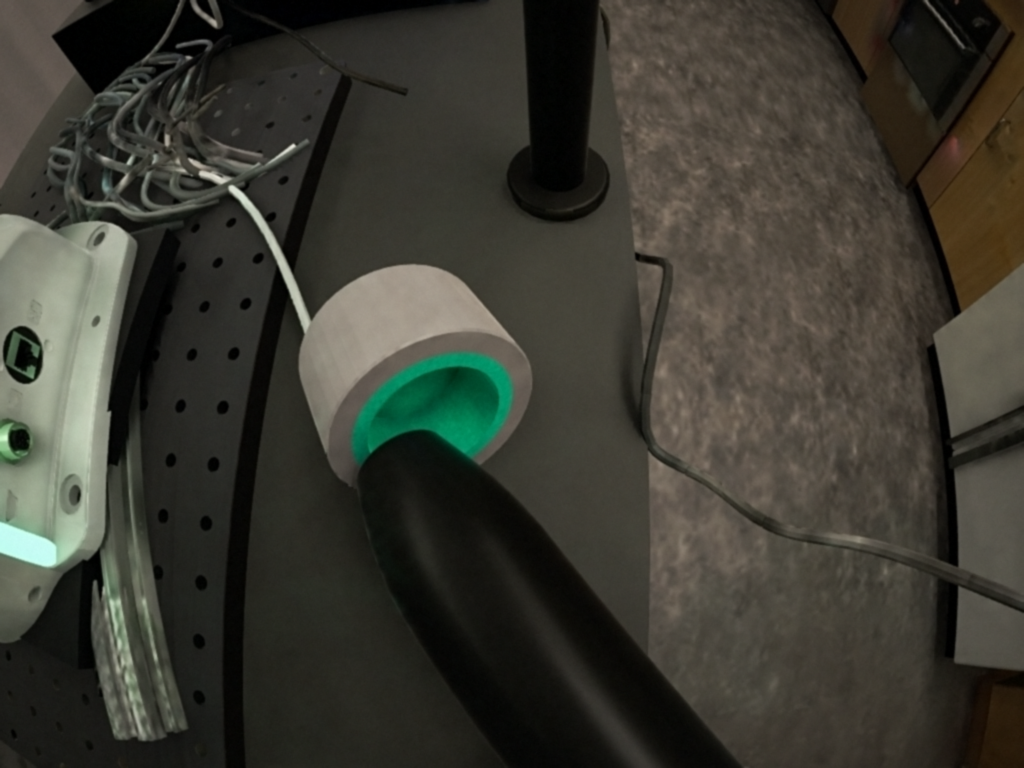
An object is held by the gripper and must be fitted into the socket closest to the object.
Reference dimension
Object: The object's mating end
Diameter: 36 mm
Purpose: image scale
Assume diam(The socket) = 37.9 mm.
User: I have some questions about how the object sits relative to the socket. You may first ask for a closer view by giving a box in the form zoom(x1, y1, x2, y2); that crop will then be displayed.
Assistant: zoom(100, 148, 720, 768)
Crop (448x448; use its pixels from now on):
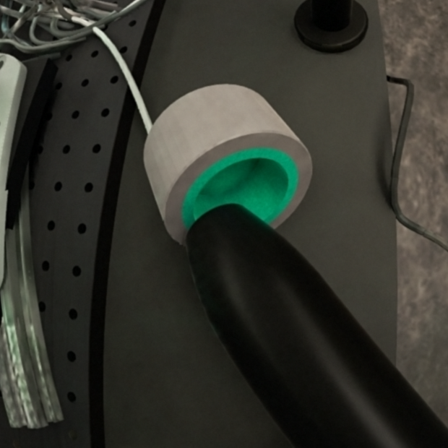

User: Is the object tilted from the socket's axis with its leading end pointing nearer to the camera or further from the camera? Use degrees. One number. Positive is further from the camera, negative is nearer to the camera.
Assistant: -9

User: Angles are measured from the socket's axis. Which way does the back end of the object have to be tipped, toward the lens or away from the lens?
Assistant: Toward the lens

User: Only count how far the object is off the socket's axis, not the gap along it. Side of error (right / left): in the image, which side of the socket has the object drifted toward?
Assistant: Left

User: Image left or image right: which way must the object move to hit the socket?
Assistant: Image right

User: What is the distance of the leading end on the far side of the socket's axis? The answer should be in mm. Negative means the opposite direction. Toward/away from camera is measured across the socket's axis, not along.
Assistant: 0.4

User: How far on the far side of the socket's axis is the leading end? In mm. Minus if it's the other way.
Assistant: 0.4
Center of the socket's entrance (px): [242, 199]
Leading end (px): [214, 225]
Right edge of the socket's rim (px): [287, 175]
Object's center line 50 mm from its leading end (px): [295, 342]
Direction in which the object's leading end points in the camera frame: [-0.58, -0.67, 0.47]
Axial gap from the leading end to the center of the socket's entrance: 4.0 mm
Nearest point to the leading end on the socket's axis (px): [247, 206]
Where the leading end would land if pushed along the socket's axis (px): [210, 217]
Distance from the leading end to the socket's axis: 13.4 mm
